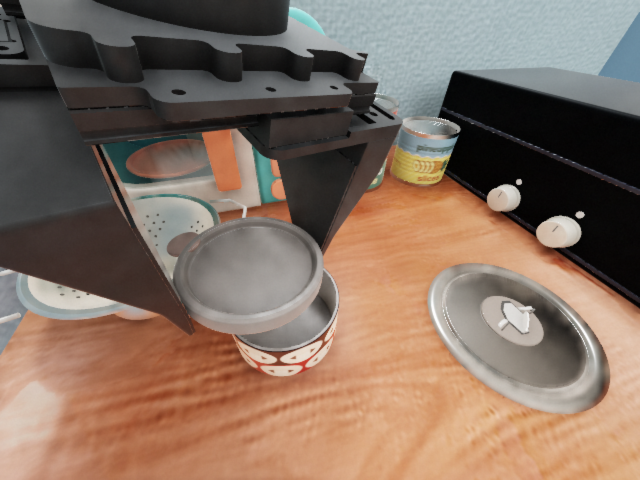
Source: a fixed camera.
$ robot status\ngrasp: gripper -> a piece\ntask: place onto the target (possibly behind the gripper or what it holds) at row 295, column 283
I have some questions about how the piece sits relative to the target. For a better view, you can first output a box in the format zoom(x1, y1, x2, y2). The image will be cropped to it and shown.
zoom(100, 120, 430, 450)
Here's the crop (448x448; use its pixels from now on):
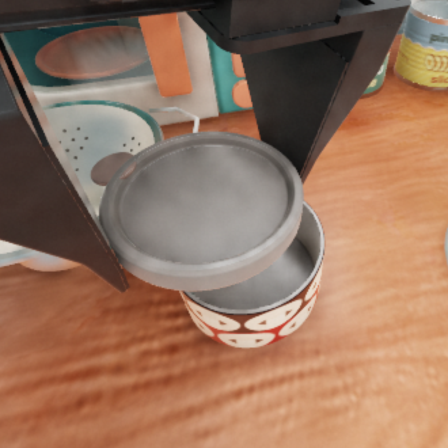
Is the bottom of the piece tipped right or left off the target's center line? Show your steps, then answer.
Bottom at x=209, y=205
10 mm back along its center line: x=207, y=185
If it were straight, that would be at x=204, y=186
The difference has a component of 2.2 px right
At about 3.04 px/mm, that's 2.2 / 3.04 = 0.7 mm
Its tail end leans asin(0.7 / 10) = 4° that way, so its bottom points left
=> Left
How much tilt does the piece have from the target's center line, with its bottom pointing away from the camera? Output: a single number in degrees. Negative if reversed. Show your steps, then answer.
Bottom at x=209, y=205
10 mm back along its center line: x=207, y=185
If it were straight, that would be at x=204, y=186
The difference has a component of 0.3 px away from the camera
At about 2.07 px/mm, that's 0.3 / 2.07 = 0.1 mm
Its tail end leans asin(0.1 / 10) = 1° that way, so its bottom points towards the camera
=> -1
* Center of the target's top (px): x=248, y=238
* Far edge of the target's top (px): x=236, y=184
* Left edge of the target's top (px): x=167, y=256
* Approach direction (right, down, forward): [-0.03, 0.74, 0.68]
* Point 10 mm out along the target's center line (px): x=246, y=223
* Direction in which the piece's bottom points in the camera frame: [-0.09, 0.76, 0.65]
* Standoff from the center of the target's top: 22.4 mm
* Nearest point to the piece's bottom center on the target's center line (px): x=244, y=202
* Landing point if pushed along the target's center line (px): x=217, y=241
